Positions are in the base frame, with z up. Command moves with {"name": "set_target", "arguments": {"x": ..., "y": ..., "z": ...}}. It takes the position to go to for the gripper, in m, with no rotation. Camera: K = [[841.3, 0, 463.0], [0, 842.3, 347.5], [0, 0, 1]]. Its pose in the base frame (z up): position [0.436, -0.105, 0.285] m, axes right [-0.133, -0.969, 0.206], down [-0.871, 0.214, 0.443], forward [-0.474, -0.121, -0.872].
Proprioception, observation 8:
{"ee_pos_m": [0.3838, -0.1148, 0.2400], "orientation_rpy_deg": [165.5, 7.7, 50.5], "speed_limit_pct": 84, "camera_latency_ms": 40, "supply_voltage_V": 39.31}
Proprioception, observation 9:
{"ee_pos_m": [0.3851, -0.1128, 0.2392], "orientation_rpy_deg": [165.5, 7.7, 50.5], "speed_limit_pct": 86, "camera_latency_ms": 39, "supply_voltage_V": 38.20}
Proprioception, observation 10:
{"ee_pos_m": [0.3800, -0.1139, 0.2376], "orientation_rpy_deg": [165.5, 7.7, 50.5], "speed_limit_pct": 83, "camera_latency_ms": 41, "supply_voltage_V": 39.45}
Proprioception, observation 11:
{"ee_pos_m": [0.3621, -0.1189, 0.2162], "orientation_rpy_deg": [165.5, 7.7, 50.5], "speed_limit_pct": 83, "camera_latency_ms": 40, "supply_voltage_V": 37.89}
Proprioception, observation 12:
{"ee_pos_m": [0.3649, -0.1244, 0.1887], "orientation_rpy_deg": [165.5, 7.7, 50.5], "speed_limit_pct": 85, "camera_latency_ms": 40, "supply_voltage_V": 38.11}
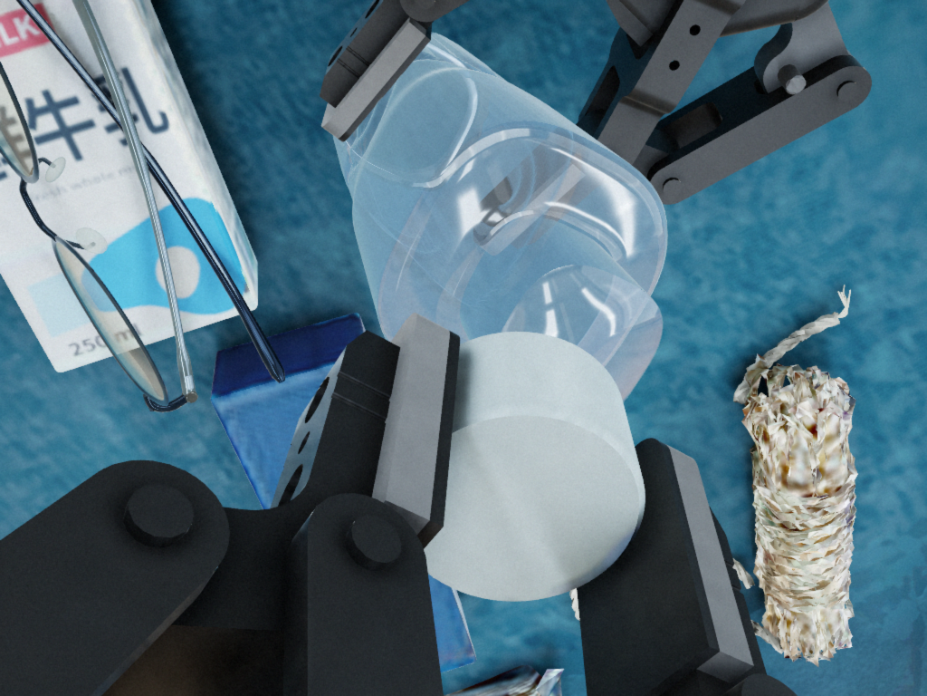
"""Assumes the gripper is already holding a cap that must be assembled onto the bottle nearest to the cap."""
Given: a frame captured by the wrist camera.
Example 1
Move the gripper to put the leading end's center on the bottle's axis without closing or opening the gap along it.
{"name": "set_target", "arguments": {"x": 0.3731, "y": -0.1367, "z": 0.1887}}
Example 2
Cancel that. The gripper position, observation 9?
[0.3851, -0.1128, 0.2392]
